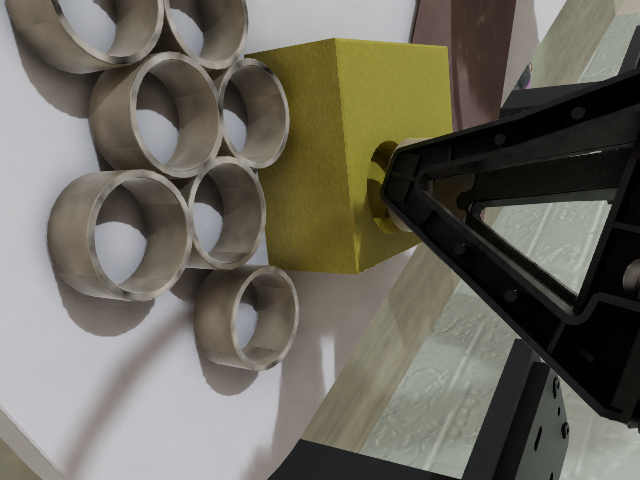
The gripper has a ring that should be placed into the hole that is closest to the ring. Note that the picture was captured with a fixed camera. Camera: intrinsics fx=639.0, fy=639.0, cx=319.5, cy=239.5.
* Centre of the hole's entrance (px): [390, 187]
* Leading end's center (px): [410, 185]
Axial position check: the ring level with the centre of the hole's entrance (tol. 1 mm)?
No
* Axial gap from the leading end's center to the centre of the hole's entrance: 6.6 mm
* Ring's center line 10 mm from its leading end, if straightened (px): [444, 184]
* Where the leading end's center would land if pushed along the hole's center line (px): [389, 185]
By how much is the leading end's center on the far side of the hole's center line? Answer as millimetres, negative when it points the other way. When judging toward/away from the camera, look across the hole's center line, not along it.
-0.9
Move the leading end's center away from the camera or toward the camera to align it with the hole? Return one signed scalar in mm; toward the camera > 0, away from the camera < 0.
-0.9
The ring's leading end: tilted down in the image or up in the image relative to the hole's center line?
Up
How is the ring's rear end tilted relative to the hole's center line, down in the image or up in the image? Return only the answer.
Down
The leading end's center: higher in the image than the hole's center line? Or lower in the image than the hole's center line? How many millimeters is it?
Higher, 0.5 mm
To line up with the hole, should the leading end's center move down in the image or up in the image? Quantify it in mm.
Down, 0.5 mm
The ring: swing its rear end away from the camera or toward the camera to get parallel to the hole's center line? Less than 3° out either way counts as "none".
Away
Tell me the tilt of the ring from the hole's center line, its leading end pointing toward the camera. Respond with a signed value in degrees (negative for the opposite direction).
-4
